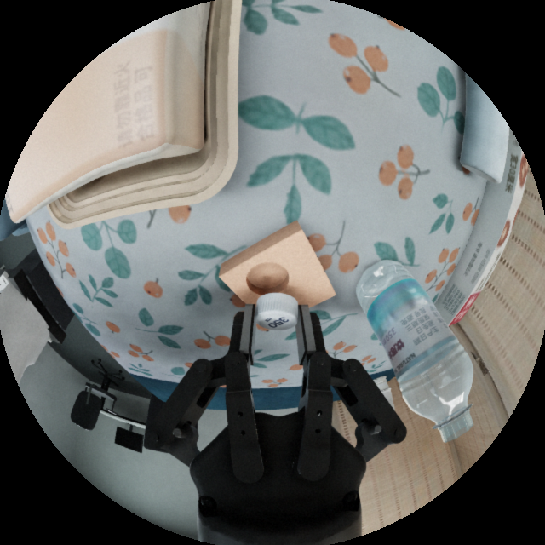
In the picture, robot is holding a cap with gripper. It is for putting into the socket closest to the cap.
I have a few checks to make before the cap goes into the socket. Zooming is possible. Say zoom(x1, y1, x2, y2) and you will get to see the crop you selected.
zoom(230, 240, 330, 340)
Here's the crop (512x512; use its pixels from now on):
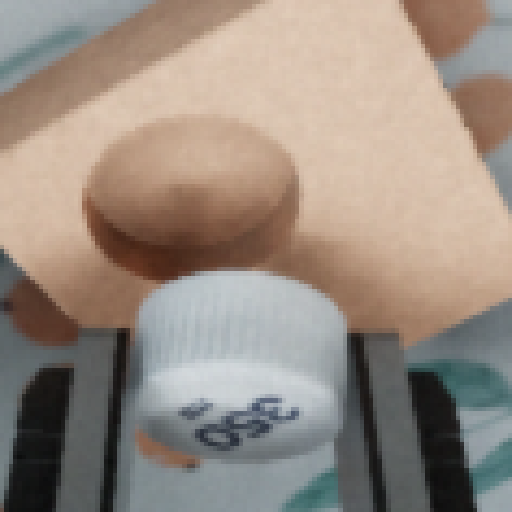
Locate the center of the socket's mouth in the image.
[192, 205]
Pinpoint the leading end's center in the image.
[241, 329]
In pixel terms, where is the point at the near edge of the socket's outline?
[180, 114]
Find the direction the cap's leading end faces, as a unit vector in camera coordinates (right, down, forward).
[0.07, -0.75, 0.65]
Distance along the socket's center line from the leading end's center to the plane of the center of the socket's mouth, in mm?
15.9 mm
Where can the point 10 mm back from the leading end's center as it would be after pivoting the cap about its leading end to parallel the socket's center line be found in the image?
[249, 383]
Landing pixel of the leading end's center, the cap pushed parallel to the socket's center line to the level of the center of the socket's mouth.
[230, 253]
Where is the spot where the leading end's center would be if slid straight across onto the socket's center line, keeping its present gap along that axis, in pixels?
[200, 281]
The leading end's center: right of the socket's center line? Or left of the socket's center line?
right
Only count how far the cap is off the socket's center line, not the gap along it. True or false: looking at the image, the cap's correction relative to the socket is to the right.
False
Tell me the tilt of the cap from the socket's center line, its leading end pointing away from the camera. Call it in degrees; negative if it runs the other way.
-11.1
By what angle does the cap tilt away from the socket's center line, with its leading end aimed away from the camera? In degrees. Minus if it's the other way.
-11.1
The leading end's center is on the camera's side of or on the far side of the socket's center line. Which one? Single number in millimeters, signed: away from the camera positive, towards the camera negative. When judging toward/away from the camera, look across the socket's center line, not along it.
10.2
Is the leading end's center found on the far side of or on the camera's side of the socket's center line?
far side
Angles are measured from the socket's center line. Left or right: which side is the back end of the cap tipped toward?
Left
